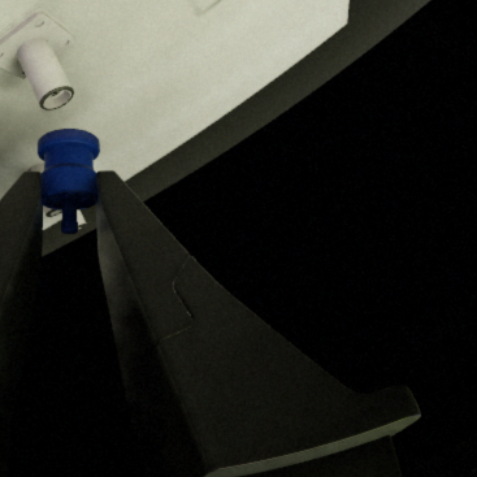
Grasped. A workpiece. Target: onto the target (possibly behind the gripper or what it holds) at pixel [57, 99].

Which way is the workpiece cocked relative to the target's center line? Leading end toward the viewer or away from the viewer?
Away
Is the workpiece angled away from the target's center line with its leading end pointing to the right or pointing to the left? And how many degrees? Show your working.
Leading end at [68, 141]
20 mm back along its center line: [69, 224]
If it were straight, that would be at [105, 217]
The difference has a component of 35.1 px to the left
At about 4.63 px/mm, that's 35.1 / 4.63 = 7.6 mm
Its tail end leans asin(7.6 / 20) = 22° that way, so its leading end points to the right
So: 22 degrees right
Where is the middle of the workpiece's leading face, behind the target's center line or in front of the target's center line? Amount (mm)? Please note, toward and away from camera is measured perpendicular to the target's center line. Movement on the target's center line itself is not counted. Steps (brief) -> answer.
Leading end at [68, 141], target at [57, 99]
Gap along the axis ≈ 6.8 mm
Pushed straight on, it lands at [56, 118]
Its miss has a component of 16.3 px away from the viewer
Scale that way ≈ 1.95 px/mm
Offset = 16.3 / 1.95 = 8.4 mm
So: 8.4 mm behind
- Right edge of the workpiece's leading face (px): [99, 138]
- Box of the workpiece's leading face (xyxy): [37, 127, 99, 154]
